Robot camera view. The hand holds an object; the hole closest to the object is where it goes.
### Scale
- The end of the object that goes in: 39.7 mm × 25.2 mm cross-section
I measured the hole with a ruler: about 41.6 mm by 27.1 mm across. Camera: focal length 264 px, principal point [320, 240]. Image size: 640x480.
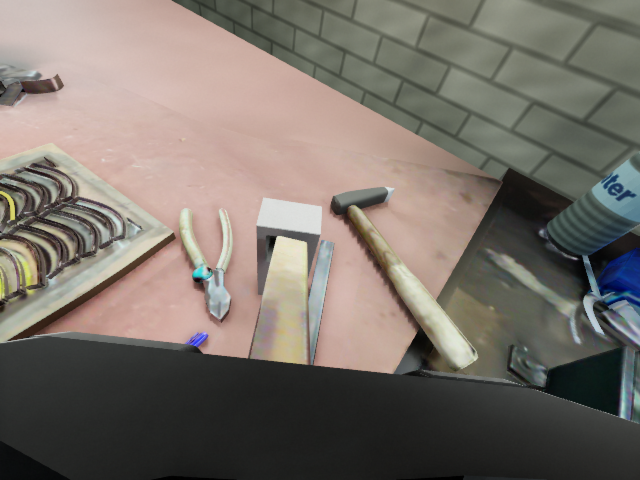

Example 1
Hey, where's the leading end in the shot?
[287, 259]

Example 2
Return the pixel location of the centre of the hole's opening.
[280, 251]

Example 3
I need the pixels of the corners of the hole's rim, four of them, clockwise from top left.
[265, 234], [297, 239], [292, 265], [265, 261]

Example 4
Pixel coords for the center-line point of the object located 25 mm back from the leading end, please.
[285, 275]

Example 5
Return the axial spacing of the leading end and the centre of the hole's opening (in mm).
19.4

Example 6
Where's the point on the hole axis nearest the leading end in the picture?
[277, 268]

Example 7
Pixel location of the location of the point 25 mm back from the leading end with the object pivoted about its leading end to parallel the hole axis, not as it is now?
[283, 286]

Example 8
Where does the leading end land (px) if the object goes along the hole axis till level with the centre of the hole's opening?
[289, 241]

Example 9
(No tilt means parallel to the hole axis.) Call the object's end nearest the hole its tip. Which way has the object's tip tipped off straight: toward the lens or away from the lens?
Away from the lens, by 29°.

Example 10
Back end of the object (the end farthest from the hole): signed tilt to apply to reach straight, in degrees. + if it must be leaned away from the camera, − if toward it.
29°

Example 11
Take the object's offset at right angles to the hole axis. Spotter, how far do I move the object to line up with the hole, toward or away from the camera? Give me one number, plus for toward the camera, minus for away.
-16.9 mm

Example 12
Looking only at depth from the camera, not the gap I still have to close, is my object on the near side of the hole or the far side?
It's on the near side.

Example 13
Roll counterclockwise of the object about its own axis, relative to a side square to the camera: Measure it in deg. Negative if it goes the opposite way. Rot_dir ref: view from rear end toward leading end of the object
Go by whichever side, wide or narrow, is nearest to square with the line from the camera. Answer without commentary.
-7

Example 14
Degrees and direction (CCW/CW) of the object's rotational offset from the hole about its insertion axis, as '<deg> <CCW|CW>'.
6 CW

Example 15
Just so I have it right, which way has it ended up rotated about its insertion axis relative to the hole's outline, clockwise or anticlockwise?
Clockwise

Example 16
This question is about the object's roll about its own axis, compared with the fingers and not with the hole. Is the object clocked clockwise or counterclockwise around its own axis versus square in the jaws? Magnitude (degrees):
3° clockwise

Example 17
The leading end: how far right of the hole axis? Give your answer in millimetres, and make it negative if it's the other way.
7.0

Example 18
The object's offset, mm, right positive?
7.0 mm
